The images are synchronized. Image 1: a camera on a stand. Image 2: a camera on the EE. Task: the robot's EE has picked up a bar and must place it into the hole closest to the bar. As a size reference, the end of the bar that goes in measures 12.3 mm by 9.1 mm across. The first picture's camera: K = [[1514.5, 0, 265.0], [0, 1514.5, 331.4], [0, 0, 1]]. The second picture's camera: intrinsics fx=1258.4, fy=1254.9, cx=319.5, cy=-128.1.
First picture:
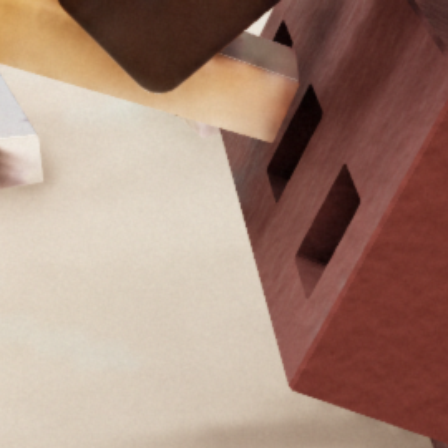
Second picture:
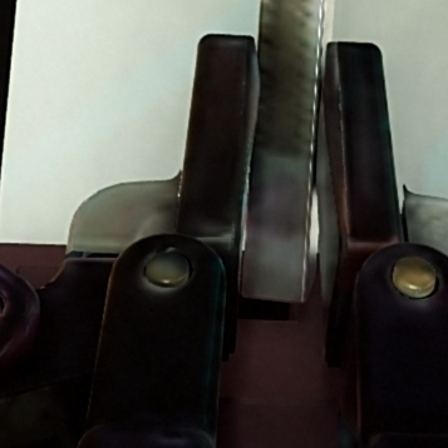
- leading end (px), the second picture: [278, 289]
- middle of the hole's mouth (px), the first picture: [293, 142]
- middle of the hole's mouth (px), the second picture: [253, 295]
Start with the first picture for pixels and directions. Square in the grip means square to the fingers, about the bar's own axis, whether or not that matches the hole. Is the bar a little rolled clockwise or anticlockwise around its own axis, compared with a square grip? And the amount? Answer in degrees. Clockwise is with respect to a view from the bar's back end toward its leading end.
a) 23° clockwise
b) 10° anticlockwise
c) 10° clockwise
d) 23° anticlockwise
c
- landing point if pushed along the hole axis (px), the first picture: [305, 105]
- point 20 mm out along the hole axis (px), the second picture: [263, 163]
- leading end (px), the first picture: [285, 96]
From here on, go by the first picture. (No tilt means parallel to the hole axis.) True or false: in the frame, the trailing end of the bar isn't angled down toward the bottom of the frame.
False
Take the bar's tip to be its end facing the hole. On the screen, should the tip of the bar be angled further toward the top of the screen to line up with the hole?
No
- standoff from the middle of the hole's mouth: 3.3 mm
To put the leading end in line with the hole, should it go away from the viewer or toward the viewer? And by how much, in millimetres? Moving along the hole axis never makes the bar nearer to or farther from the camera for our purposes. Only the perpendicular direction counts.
1.5 mm toward
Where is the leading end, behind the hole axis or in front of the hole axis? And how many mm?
1.5 mm behind
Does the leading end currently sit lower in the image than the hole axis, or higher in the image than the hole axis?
higher
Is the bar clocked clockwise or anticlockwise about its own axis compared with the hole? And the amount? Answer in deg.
13° clockwise
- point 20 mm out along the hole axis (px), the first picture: [168, 92]
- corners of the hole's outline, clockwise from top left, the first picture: [310, 81], [324, 113], [276, 204], [265, 170]
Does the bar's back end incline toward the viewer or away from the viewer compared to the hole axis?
away
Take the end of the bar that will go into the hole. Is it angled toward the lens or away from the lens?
Toward the lens
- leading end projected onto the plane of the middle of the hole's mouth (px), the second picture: [277, 311]
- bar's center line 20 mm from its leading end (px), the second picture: [288, 150]
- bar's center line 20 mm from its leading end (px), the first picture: [155, 55]
